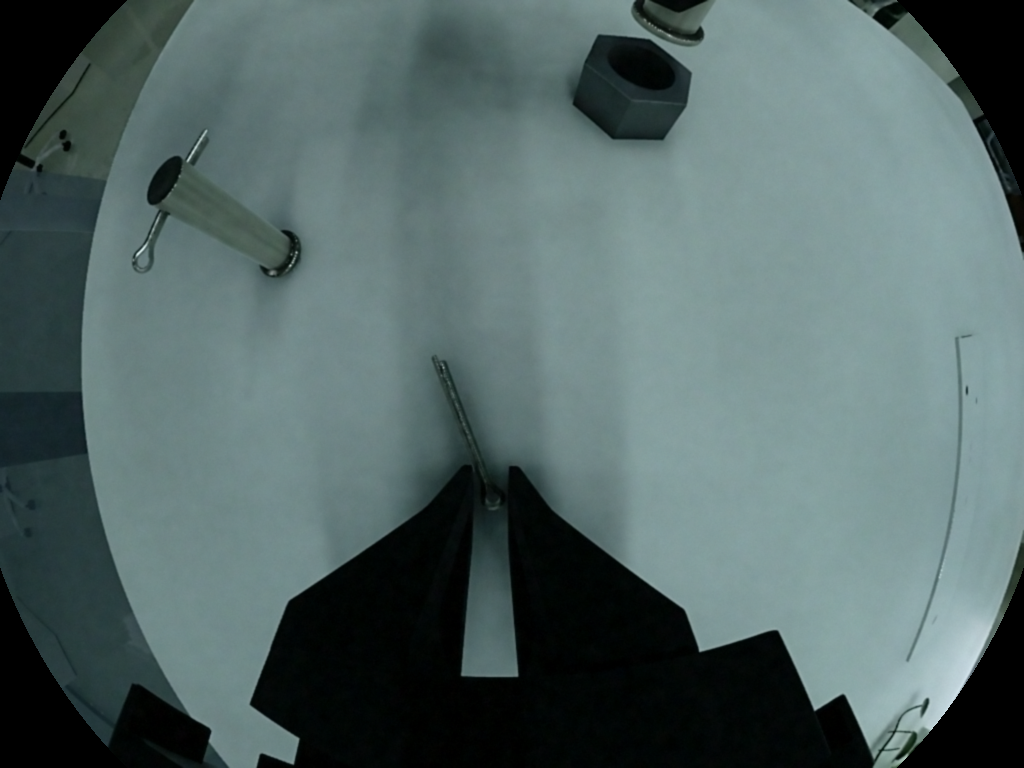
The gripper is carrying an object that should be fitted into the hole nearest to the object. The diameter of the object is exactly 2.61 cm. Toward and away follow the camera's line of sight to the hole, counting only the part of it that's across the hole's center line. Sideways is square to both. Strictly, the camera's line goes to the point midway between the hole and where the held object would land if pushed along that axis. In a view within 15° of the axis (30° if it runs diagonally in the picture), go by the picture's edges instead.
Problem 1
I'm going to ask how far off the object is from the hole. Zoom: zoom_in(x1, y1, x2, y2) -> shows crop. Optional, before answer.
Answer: zoom_in(570, 0, 730, 160)
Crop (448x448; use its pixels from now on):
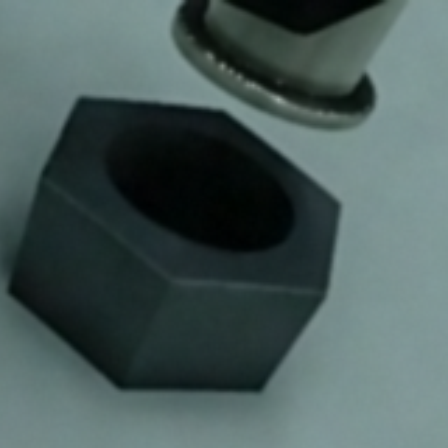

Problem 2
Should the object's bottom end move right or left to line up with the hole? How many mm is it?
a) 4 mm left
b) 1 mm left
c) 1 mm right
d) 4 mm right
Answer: b

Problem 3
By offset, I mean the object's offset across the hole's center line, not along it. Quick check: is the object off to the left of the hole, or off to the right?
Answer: It's off to the right.

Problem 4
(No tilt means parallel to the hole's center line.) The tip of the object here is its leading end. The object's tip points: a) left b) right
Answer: a

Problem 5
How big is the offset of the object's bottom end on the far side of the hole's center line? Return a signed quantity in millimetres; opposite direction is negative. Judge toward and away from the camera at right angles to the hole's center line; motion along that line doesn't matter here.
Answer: 5
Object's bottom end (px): (270, 67)
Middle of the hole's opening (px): (201, 184)
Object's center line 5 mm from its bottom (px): (285, 40)
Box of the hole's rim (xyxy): [104, 125, 294, 251]

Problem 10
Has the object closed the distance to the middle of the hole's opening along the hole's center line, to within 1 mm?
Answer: No
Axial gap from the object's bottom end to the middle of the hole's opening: 21 mm
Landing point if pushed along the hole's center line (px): (219, 172)
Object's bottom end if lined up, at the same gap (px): (252, 76)
